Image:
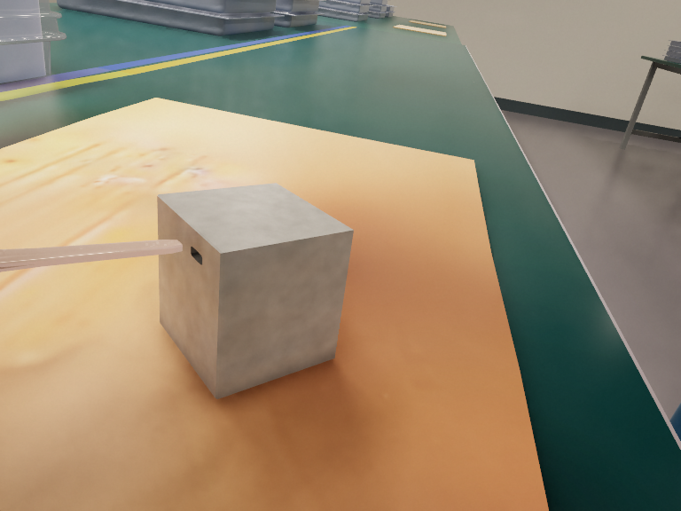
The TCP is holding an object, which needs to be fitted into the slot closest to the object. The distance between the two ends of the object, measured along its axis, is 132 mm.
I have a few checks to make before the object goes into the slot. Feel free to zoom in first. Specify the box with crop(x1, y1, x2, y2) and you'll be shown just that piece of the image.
crop(50, 120, 240, 310)
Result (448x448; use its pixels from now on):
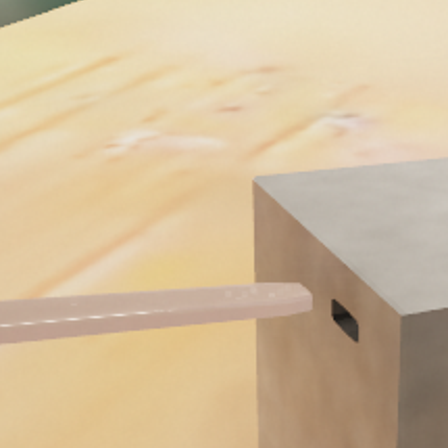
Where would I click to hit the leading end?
(304, 296)
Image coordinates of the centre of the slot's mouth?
(345, 320)
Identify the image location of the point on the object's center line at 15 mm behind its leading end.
(152, 309)
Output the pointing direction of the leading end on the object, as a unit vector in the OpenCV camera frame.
[0.75, -0.09, 0.65]
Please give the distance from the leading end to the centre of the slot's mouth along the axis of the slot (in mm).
3.7 mm
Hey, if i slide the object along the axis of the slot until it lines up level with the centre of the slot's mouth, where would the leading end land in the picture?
(338, 291)
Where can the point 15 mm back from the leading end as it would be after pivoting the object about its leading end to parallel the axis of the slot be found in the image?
(150, 321)
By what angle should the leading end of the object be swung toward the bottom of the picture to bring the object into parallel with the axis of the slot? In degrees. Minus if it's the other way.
-4
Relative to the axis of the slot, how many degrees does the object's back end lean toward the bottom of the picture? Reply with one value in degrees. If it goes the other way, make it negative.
-4
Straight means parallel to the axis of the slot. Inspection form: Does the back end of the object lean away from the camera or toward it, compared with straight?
The back end leans 5° toward the camera.
